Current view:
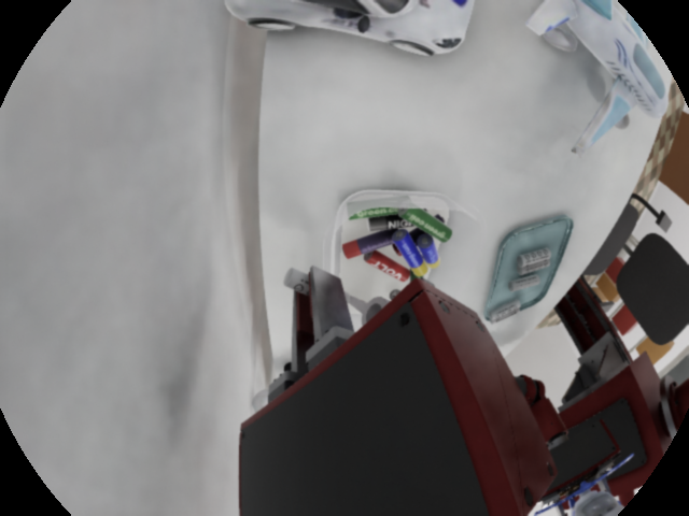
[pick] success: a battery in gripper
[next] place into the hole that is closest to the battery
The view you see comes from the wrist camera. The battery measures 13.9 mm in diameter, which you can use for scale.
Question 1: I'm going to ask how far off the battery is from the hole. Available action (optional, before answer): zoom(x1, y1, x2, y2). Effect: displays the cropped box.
zoom(270, 240, 420, 390)
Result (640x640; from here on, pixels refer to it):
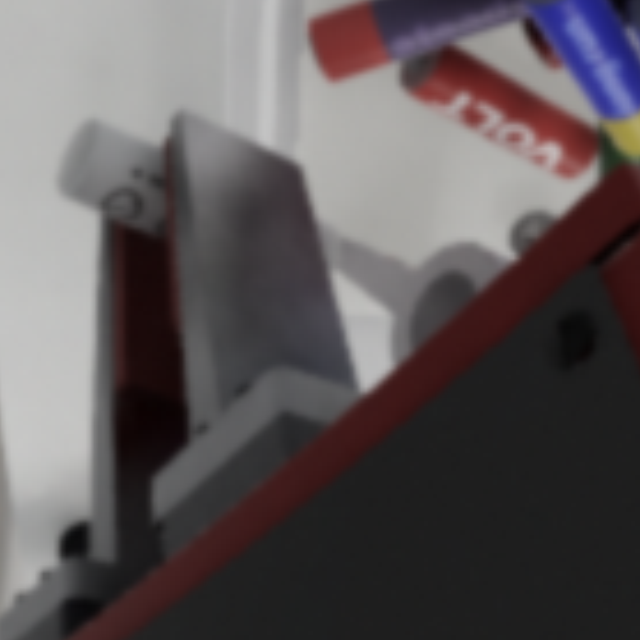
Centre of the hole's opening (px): [442, 317]
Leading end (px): [324, 262]
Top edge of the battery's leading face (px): [338, 230]
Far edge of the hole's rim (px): [415, 306]
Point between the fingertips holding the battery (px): [200, 191]
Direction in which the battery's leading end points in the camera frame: [0.79, 0.41, 0.45]
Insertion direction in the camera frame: [0.80, 0.40, 0.45]
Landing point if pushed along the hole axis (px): [462, 317]

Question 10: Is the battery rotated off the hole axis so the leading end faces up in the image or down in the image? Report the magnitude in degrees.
Down, 1°

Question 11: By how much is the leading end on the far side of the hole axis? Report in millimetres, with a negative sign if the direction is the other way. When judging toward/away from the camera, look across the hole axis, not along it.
-5.8
